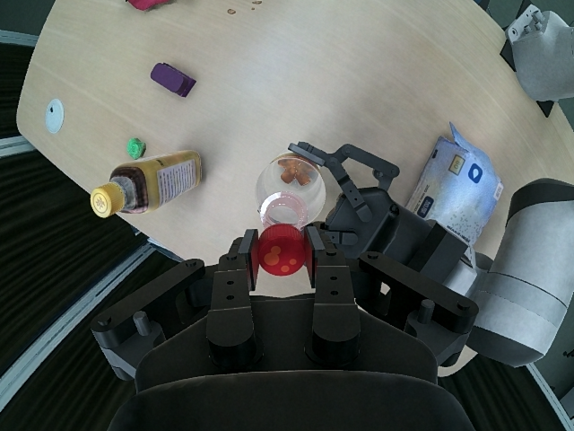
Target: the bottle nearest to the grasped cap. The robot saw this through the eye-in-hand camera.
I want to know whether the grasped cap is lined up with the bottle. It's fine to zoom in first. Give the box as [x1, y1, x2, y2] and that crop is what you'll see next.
[210, 200, 330, 320]
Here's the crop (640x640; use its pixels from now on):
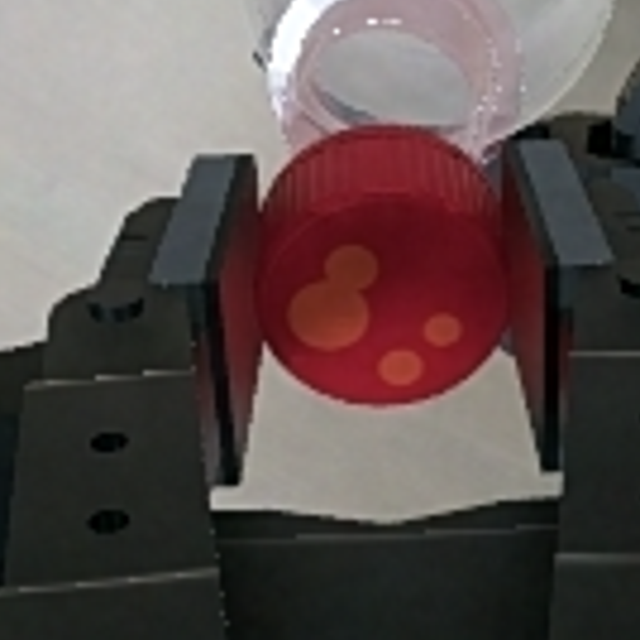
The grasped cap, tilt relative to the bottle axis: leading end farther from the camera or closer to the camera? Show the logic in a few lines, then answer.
If it were straight, the grasped cap would be seen about 26° from end-on
It's seen about 30° from end-on
Its rear end leans 30 - 26 = 4° farther from the camera, so its leading end points closer to the camera
Answer: closer
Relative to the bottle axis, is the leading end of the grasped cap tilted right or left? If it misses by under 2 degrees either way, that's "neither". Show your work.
Leading end at [380, 235]
10 mm back along its center line: [383, 280]
If it were straight, that would be at [373, 273]
The difference has a component of 11.3 px right
At about 8.89 px/mm, that's 11.3 / 8.89 = 1.3 mm
Its rear end leans asin(1.3 / 10) = 7° that way, so its leading end points left
Answer: left
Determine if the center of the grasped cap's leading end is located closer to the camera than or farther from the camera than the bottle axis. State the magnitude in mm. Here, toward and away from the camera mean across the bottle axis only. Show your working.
Leading end at [380, 235], bottle at [383, 120]
Gap along the axis ≈ 3.2 mm
Pushed straight on, it lands at [383, 224]
Its miss has a component of 101.8 px farther from the camera
Scale that way ≈ 7.76 px/mm
Offset = 101.8 / 7.76 = 13.1 mm
Answer: 13.1 mm farther
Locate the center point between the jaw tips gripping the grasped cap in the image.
[383, 249]
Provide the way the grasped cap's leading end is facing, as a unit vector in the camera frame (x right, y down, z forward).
[-0.05, -0.40, 0.91]
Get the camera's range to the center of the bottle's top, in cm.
16.3 cm
